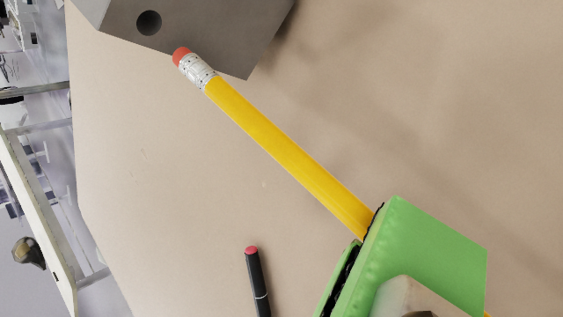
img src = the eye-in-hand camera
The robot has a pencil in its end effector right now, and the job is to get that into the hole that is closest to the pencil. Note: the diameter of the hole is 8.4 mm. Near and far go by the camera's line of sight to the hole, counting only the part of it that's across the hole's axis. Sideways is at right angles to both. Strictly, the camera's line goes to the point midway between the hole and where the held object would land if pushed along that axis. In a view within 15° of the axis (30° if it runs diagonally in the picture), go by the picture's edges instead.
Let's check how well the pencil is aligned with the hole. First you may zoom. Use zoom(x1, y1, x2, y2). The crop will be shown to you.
zoom(90, 0, 260, 170)
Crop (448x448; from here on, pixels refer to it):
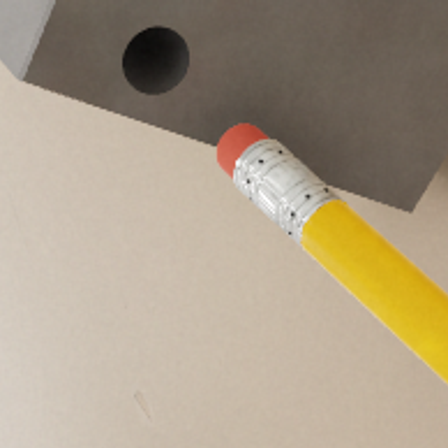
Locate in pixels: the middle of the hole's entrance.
[156, 61]
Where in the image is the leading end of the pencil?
[236, 145]
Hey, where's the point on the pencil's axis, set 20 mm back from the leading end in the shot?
[344, 244]
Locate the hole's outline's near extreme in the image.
[132, 37]
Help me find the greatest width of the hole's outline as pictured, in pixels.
70
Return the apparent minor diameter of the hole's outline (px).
65
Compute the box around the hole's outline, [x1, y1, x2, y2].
[122, 26, 189, 94]
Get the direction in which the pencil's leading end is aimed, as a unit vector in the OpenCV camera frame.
[-0.70, -0.65, 0.30]
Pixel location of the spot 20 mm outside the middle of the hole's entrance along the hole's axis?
[244, 147]
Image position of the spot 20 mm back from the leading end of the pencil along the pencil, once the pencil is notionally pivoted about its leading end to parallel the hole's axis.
[331, 239]
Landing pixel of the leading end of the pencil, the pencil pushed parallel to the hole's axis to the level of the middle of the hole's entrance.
[181, 90]
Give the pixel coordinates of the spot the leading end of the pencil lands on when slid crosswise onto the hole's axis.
[213, 117]
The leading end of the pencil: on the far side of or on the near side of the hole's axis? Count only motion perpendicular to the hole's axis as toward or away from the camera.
far side
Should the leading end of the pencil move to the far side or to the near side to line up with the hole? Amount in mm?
5.2 mm to the near side
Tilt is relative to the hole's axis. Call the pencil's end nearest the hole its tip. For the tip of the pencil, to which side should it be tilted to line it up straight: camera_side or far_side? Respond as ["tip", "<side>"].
["tip", "far_side"]
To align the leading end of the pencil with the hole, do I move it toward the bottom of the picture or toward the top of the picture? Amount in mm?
0.5 mm up
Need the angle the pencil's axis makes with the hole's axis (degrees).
6.8
